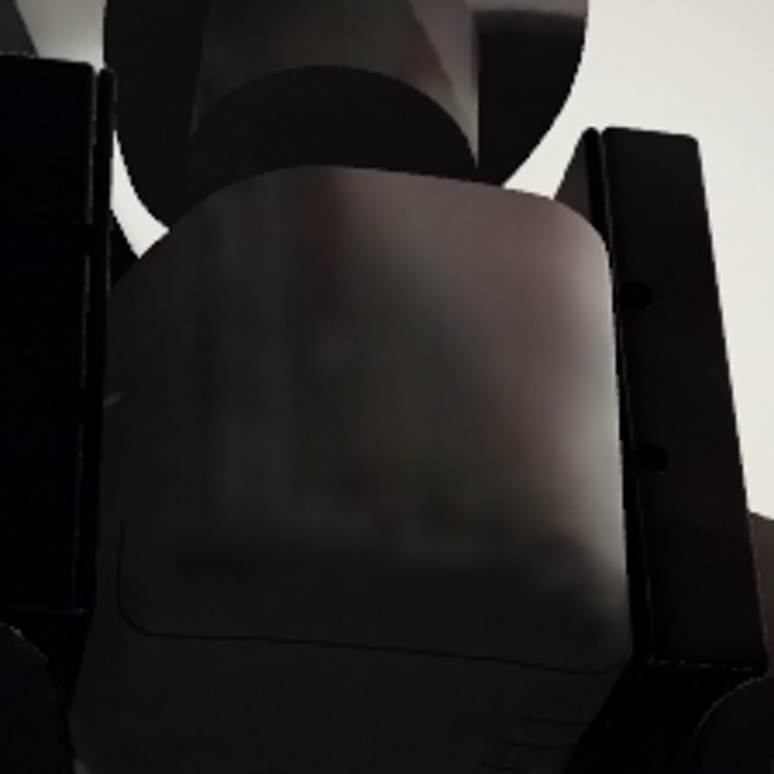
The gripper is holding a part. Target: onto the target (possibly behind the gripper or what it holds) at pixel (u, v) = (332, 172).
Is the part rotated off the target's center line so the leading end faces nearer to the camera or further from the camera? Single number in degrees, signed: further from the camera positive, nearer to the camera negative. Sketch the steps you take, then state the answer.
Leading end at (335, 376)
20 mm back along its center line: (334, 694)
If it were straight, that would be at (316, 664)
The difference has a component of 34.9 px further from the camera
At about 9.59 px/mm, that's 34.9 / 9.59 = 3.6 mm
Its rear end leans asin(3.6 / 20) = 10° that way, so its leading end points nearer to the camera
Answer: -10

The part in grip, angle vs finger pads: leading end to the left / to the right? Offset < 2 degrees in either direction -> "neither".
neither

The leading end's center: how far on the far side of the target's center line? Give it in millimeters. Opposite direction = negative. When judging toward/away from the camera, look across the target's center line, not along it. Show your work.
Leading end at (335, 376), target at (332, 172)
Gap along the axis ≈ 14.1 mm
Pushed straight on, it lands at (346, 203)
Its miss has a component of 29.6 px further from the camera
Scale that way ≈ 10.95 px/mm
Offset = 29.6 / 10.95 = 2.7 mm
Answer: +2.7

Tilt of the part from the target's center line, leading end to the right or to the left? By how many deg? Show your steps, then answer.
Leading end at (335, 376)
20 mm back along its center line: (334, 694)
If it were straight, that would be at (316, 664)
The difference has a component of 20.5 px to the right
At about 18.27 px/mm, that's 20.5 / 18.27 = 1.1 mm
Its rear end leans asin(1.1 / 20) = 3° that way, so its leading end points to the left
Answer: 3 degrees left

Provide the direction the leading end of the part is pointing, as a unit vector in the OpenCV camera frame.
[0.00, -0.88, 0.48]

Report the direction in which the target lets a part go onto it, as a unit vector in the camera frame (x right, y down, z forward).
[0.05, -0.77, 0.63]

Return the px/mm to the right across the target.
16.0
